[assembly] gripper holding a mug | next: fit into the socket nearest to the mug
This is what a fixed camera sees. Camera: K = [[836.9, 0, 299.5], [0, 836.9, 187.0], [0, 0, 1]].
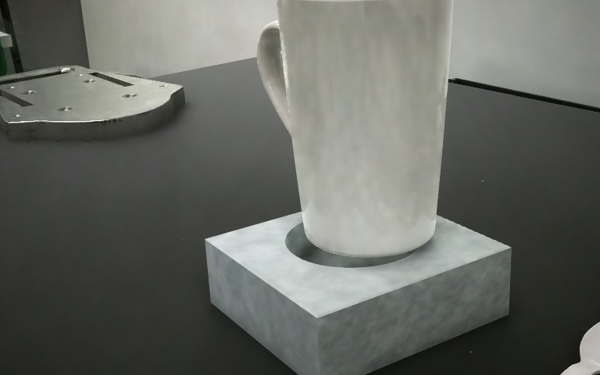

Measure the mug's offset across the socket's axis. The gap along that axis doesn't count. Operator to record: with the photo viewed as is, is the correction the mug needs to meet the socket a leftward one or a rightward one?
Leftward
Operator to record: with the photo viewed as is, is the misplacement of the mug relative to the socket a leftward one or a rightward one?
Rightward
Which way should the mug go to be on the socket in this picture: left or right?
left
